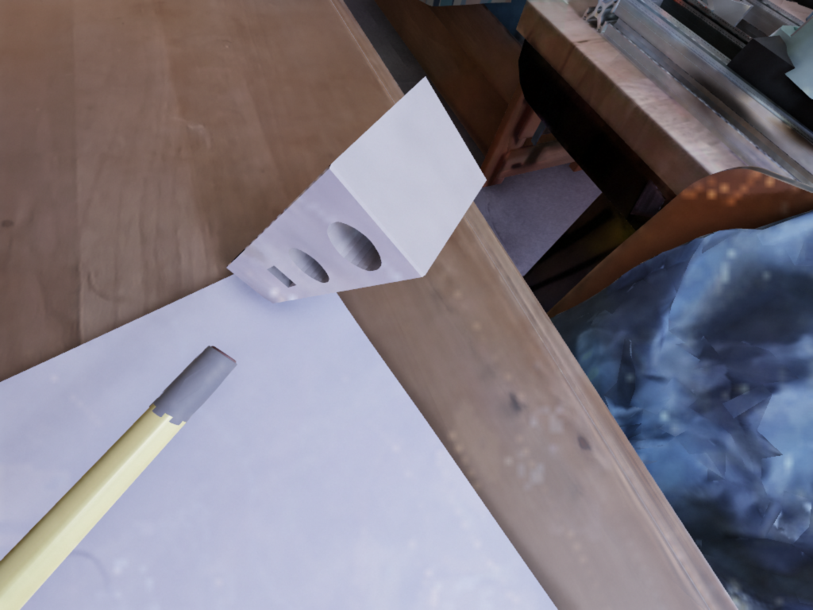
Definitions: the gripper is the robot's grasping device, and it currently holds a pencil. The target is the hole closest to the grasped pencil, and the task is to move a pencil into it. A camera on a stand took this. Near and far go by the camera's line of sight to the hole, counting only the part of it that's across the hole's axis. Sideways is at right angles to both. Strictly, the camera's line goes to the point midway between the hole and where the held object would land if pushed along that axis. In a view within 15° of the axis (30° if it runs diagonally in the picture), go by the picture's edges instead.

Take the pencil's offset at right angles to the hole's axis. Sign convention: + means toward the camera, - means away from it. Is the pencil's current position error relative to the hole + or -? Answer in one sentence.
The error is -.
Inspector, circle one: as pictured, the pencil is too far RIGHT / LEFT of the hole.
Left
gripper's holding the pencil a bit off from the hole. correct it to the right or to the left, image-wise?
to the right
